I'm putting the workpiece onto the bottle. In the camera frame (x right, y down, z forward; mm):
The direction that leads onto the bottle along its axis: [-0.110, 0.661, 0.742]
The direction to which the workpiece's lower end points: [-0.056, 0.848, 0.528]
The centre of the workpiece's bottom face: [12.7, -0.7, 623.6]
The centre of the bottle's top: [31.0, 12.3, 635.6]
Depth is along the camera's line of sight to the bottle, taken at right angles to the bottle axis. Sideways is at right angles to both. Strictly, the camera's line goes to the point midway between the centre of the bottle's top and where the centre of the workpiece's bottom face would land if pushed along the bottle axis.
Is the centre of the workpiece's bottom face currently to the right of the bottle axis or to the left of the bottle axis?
left
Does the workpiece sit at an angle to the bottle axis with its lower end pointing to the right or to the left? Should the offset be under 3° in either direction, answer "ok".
right
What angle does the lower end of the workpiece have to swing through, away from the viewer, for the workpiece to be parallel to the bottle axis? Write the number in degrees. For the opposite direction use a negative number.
16
